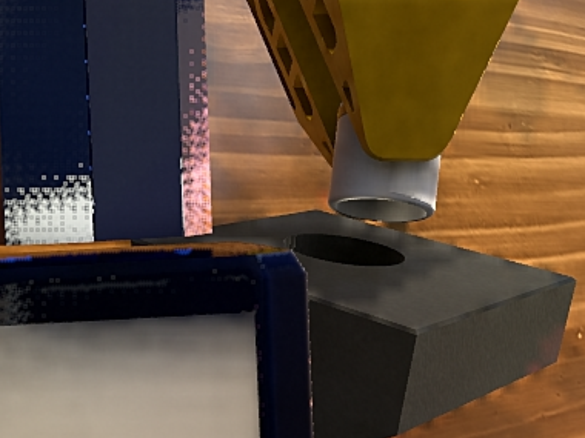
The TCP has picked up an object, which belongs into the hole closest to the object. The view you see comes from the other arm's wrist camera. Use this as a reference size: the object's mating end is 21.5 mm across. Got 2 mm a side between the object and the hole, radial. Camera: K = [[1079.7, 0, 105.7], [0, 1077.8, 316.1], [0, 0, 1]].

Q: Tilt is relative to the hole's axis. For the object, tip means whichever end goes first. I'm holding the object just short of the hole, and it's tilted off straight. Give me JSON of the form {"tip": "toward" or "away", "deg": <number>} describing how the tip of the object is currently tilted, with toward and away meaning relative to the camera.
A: {"tip": "toward", "deg": 25}
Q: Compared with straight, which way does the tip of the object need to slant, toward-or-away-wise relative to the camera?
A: Away from the camera
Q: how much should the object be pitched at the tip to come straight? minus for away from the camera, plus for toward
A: -25°
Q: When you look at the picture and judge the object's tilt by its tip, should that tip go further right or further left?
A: The tip should go further left.
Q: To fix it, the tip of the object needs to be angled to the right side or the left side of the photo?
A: It needs to be angled to the left side.
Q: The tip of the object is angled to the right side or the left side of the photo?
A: It is angled to the right side.
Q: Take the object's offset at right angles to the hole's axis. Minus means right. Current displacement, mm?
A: -6 mm
